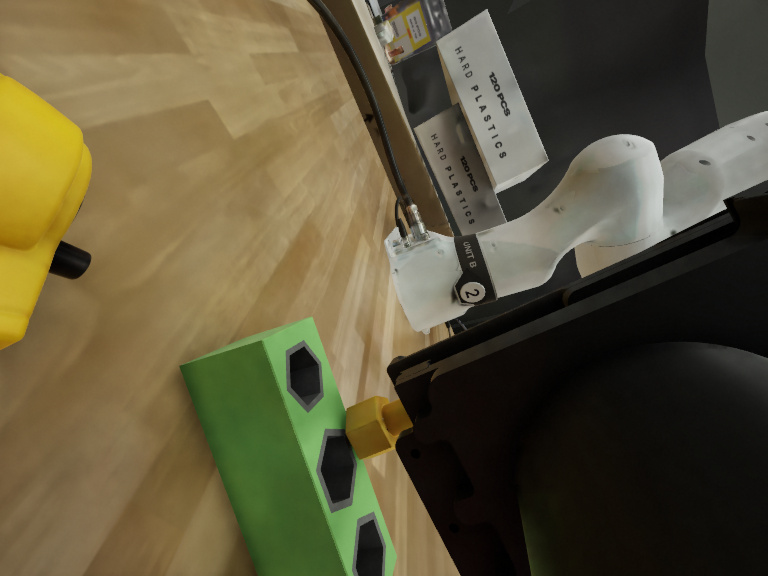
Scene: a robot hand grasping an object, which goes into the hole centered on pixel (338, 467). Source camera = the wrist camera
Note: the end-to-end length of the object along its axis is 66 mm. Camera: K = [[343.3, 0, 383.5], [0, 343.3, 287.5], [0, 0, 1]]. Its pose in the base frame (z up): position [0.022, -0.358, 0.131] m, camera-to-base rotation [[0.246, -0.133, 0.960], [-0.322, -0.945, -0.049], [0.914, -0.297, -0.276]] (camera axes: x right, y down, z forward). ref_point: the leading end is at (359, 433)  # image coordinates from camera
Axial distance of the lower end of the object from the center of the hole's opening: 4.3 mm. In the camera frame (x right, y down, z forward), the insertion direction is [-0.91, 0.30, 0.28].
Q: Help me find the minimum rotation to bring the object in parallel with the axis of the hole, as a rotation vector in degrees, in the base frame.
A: [9, -3, 0]
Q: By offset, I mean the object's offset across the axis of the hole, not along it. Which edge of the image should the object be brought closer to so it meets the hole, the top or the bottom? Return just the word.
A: bottom
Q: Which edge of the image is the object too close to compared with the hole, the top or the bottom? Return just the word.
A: top
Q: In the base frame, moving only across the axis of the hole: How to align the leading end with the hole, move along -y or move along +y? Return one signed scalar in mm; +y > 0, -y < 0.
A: -3.5
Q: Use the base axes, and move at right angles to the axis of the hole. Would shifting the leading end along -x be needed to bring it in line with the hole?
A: Yes
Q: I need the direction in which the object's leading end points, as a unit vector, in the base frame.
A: [-0.05, -0.16, -0.99]
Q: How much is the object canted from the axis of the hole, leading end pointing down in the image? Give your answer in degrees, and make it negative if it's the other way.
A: 9
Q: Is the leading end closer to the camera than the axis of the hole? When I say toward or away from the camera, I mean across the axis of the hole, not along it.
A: No
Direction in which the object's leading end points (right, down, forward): [-0.86, 0.45, 0.23]
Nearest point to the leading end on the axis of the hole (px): (346, 465)
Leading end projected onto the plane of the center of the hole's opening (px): (351, 434)
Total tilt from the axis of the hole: 10°
